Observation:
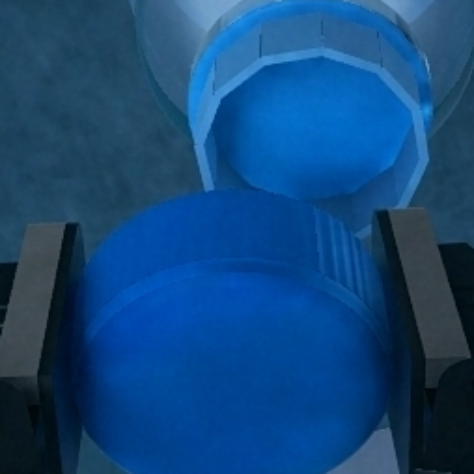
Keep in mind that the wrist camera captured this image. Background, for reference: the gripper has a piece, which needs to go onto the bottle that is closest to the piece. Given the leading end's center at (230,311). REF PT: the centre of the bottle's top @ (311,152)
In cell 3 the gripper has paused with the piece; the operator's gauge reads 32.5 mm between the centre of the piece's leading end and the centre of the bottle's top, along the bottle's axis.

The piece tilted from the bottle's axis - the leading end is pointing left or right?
Left

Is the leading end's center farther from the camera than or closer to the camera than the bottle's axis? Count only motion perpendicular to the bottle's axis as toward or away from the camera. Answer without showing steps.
Farther

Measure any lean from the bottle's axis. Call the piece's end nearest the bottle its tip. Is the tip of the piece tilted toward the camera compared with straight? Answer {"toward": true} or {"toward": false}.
{"toward": true}

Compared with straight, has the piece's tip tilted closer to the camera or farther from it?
Closer to the camera.
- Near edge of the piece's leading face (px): (227,186)
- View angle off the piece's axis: 42°
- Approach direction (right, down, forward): [0.02, -0.51, 0.86]
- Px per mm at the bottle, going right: 6.8
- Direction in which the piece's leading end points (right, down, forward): [-0.04, -0.58, 0.81]
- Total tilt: 6°
